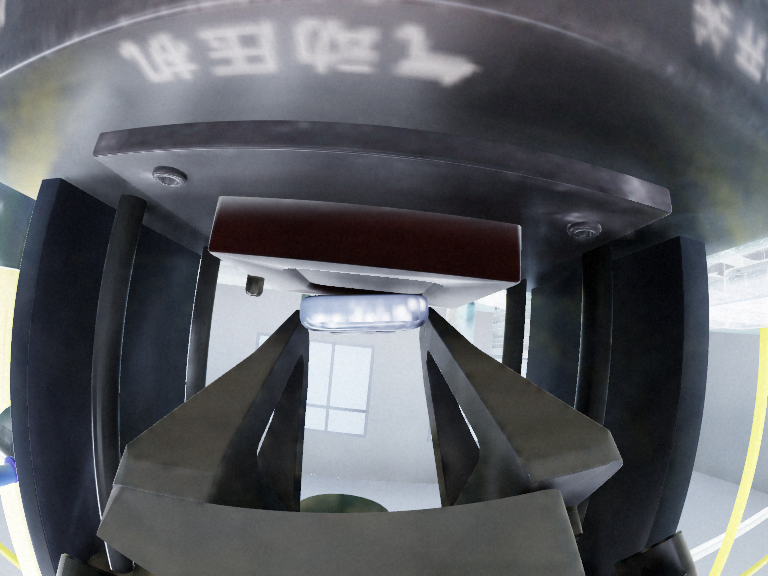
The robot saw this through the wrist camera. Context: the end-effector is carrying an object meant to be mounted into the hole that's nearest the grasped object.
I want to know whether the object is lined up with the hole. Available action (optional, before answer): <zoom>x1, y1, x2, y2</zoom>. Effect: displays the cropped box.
<zoom>220, 140, 530, 450</zoom>
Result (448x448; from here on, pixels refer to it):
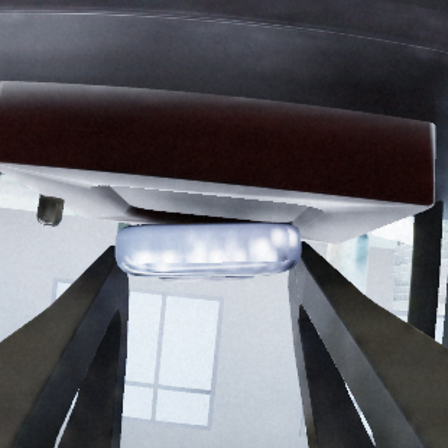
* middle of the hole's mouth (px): (208, 214)
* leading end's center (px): (206, 231)
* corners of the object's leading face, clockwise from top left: (109, 223), (307, 219), (272, 237), (134, 239)
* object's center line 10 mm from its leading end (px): (207, 274)
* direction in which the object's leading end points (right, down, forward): [-0.03, -0.99, 0.12]
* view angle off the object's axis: 85°
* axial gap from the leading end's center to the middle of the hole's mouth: 4.0 mm
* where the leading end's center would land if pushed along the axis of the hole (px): (208, 214)
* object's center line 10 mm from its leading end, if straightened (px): (201, 274)
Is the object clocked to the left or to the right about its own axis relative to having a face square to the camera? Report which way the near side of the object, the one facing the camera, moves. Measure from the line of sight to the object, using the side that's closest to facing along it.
right
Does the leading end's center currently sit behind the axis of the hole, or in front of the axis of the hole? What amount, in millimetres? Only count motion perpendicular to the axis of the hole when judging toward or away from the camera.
Unclear from this view: somewhere between 2.0 mm in front and 9.0 mm behind. I'd look again from closer, or from another side.
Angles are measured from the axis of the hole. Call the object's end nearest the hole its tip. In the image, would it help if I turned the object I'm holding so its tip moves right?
Yes
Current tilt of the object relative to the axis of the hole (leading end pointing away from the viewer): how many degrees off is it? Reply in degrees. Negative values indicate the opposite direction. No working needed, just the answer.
-1
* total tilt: 7°
